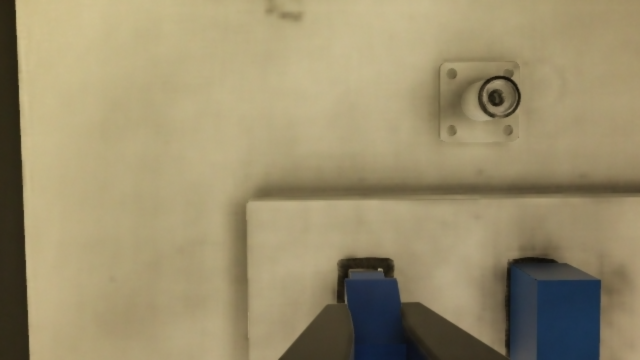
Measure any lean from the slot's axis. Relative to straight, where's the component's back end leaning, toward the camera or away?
It's leaning away from the camera.

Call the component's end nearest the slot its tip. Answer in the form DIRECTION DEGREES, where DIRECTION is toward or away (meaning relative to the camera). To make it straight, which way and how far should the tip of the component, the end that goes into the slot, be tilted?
away 3

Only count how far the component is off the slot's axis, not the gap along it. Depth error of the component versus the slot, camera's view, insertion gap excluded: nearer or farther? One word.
nearer

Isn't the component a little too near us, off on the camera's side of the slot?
Yes
